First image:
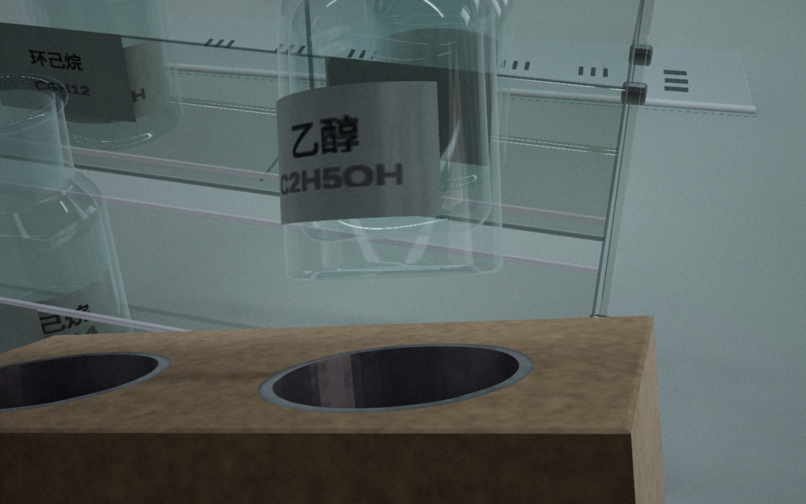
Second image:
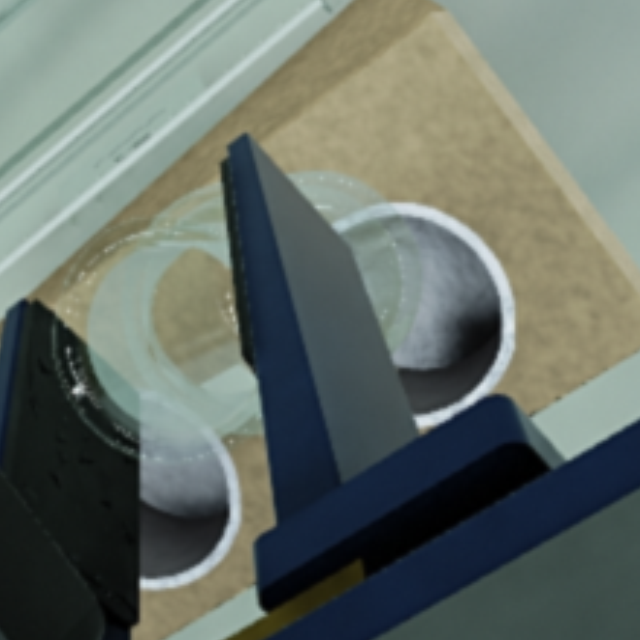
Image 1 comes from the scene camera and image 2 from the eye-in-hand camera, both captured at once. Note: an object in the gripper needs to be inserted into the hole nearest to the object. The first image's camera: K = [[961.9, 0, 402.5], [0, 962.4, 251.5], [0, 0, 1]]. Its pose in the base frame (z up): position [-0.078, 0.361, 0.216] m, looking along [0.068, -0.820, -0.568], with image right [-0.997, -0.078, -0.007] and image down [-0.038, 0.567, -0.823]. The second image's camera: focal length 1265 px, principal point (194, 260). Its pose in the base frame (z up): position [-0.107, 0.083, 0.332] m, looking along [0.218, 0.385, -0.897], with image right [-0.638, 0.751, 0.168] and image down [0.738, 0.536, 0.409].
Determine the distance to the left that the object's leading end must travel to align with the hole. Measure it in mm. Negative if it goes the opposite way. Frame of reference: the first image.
1.4
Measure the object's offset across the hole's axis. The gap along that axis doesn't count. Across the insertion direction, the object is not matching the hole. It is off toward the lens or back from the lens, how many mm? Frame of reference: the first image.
Back from the lens, 18.5 mm.
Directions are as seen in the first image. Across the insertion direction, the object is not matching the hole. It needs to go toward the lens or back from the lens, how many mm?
Toward the lens, 18.5 mm.
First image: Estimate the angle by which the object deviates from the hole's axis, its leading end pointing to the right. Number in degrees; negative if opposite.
-3
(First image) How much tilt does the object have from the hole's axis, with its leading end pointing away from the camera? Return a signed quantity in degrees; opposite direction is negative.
-6
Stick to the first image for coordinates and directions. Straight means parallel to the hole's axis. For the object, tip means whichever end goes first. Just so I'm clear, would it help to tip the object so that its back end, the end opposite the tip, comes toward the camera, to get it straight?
Yes
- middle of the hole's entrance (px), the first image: (397, 373)
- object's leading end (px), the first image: (395, 276)
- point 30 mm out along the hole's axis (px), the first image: (382, 210)
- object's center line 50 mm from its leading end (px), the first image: (385, 27)
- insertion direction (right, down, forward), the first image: [0.09, 0.99, 0.11]
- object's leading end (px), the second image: (319, 276)
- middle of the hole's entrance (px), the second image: (397, 317)
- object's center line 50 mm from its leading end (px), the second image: (247, 305)
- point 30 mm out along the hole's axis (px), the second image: (377, 353)
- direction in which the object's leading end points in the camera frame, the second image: [0.34, -0.09, 0.94]
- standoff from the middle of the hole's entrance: 15.3 mm
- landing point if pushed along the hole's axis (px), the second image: (332, 262)
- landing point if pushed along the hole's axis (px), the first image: (402, 351)
